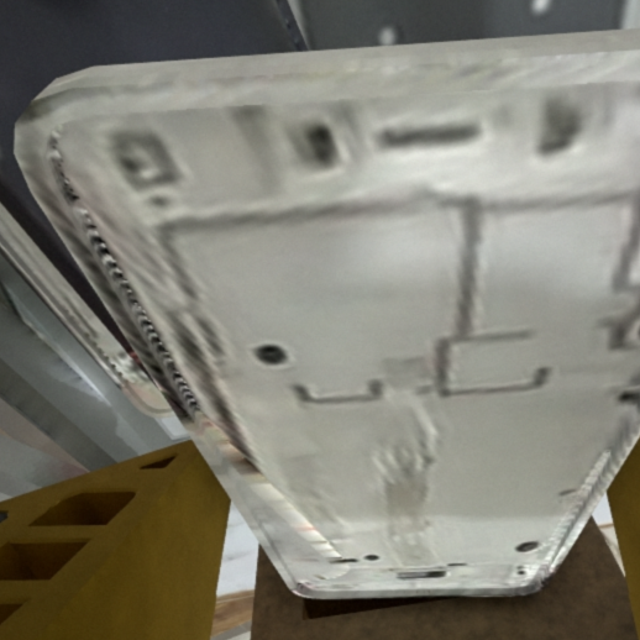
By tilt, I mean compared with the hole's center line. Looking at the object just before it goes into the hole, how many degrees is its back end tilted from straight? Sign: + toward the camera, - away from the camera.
+12°

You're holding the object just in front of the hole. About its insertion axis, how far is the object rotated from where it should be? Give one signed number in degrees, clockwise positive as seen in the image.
+7°

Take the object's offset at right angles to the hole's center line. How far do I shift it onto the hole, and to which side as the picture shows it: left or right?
2.6 mm to the right

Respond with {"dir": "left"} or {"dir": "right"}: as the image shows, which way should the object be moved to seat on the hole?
{"dir": "right"}
